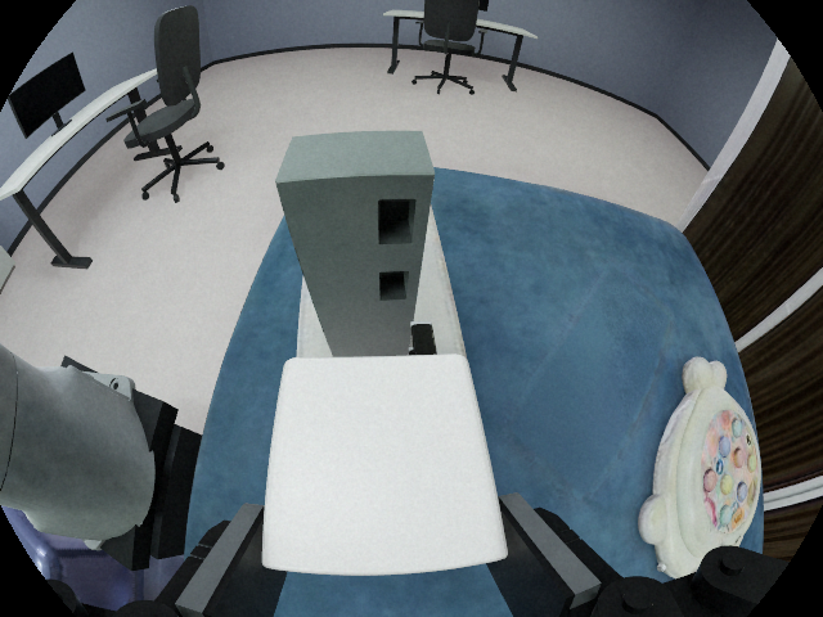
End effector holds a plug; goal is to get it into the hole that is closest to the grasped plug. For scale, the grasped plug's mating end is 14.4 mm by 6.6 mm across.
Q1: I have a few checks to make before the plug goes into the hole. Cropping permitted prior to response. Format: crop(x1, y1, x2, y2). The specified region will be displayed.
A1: crop(250, 180, 590, 520)
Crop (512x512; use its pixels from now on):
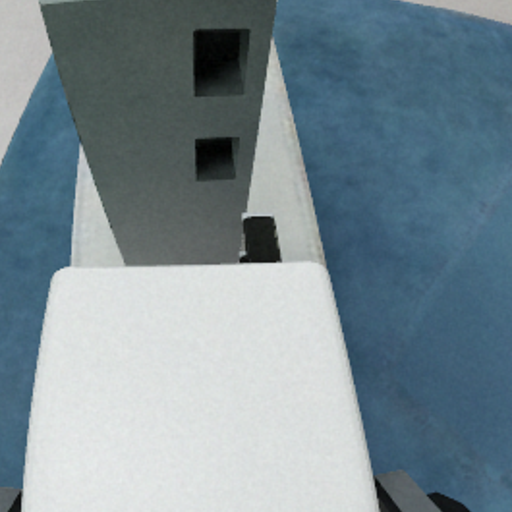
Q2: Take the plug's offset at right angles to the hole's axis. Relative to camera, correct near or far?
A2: Far
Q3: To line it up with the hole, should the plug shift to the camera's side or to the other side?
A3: the other side
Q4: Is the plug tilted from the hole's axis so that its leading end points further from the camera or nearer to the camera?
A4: further
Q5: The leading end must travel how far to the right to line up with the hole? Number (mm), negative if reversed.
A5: -7.1
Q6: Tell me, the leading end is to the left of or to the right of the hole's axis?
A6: right
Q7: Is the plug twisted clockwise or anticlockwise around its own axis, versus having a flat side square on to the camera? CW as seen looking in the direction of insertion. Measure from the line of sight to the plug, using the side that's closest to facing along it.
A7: clockwise
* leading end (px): [255, 233]
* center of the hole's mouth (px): [216, 160]
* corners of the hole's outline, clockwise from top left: [195, 138], [239, 136], [235, 179], [196, 181]
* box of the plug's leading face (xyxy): [238, 210, 273, 254]
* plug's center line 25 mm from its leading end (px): [268, 336]
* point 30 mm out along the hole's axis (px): [226, 267]
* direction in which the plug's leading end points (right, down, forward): [-0.09, -0.71, 0.70]
